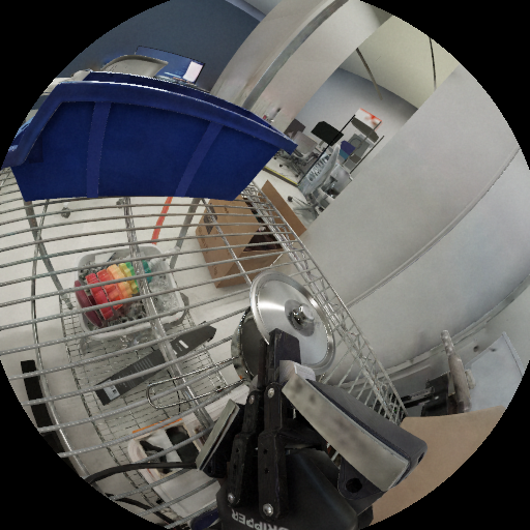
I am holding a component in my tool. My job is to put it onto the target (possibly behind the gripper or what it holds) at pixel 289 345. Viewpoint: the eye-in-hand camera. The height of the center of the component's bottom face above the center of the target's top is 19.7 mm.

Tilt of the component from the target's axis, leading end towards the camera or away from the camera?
towards

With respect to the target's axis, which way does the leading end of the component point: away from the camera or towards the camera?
towards

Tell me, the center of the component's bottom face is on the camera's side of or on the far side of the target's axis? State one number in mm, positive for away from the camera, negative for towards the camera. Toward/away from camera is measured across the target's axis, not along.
+2

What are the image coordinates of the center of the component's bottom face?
(296, 320)

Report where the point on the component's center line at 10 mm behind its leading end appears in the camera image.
(305, 313)

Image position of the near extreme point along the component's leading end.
(264, 333)

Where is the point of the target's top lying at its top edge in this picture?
(264, 297)

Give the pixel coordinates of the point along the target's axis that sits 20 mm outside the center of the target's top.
(305, 338)

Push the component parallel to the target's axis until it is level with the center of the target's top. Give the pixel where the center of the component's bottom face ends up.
(282, 328)
